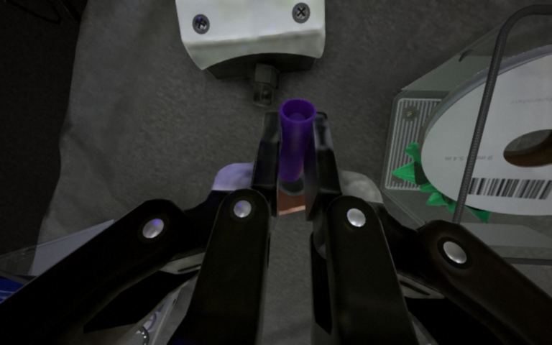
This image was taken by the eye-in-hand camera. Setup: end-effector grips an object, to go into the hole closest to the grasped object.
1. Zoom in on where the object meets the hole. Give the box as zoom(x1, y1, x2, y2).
zoom(220, 100, 330, 210)
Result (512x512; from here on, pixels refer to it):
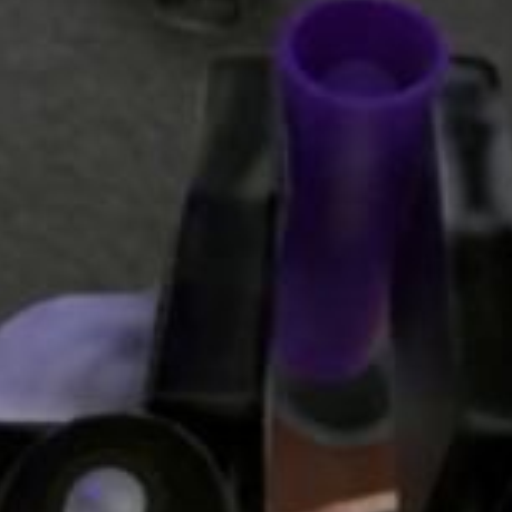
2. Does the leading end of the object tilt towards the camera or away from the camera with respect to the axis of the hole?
Towards
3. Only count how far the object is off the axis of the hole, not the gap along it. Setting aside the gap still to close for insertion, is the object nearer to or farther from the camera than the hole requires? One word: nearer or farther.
farther
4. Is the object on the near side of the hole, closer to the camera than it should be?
No
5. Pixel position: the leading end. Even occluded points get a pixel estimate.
[324, 334]
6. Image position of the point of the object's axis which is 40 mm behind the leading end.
[357, 91]
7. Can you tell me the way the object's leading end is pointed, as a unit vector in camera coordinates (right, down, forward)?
[0.00, 0.51, 0.86]
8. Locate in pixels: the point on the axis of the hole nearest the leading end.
[345, 354]
